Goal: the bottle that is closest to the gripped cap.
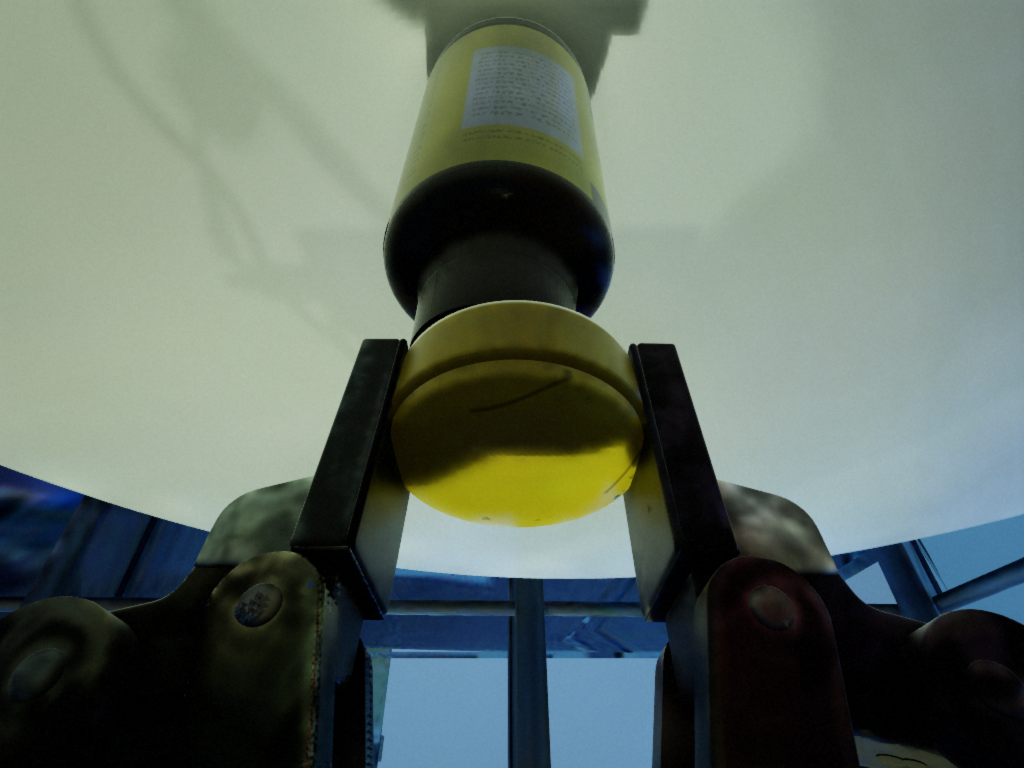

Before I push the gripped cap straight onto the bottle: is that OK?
No. Tilt the gripped cap's tail end 7 degrees away from the camera, pivoting on its leading end. Shift the gripped cap 4 mm left and 3 mm away from the camera. Then push it straight on.
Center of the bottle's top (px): (494, 365)
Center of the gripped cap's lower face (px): (516, 395)
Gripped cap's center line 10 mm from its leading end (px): (516, 441)
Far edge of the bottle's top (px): (494, 414)
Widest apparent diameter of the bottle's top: 171 px
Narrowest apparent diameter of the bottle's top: 111 px
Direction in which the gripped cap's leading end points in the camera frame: [0.02, -0.71, 0.70]
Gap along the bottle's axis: 9 mm
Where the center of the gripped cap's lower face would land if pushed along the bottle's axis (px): (517, 357)
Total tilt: 7 degrees
